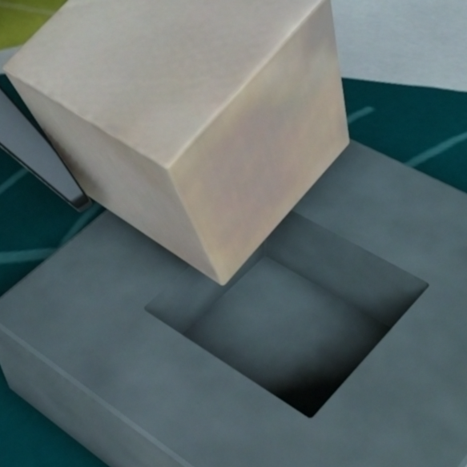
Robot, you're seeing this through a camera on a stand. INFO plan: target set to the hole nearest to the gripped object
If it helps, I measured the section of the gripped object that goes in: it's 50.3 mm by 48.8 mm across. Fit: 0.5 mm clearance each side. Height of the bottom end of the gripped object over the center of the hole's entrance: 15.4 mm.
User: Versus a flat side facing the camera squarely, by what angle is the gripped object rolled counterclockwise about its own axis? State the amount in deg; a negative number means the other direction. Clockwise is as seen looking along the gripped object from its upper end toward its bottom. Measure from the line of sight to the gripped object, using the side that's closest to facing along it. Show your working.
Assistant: Across its bottom, its midline runs from (151, 239) to (272, 102)
Square to the camera, that would run from (125, 205) to (302, 132)
So it's rolled about 32° counterclockwise
Final answer: +32
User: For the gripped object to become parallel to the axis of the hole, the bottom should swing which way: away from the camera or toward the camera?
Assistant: toward
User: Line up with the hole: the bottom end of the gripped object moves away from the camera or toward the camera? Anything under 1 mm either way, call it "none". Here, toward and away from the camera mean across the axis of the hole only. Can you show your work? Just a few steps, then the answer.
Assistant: Bottom at (213, 169), hole at (286, 296)
Gap along the axis ≈ 15.4 mm
Pushed straight in, it lands at (214, 211)
Its miss has a component of 84.1 px away from the camera
Scale that way ≈ 2.89 px/mm
Offset = 84.1 / 2.89 = 29.1 mm
Final answer: toward
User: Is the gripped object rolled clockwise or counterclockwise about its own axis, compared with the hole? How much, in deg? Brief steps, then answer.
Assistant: Across its bottom, its midline runs from (151, 239) to (272, 102)
Matched to the hole, that would run from (155, 241) to (268, 100)
So it's rolled about 3° clockwise
Final answer: 3° clockwise
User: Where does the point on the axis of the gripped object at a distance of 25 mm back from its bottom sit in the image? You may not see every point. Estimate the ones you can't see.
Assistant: (188, 107)
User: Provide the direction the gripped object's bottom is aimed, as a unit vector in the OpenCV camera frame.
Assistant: [0.25, 0.42, 0.87]
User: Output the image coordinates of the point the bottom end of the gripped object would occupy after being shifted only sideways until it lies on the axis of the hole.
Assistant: (289, 254)
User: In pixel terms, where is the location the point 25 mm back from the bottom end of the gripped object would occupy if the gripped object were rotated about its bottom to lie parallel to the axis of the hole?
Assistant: (210, 88)
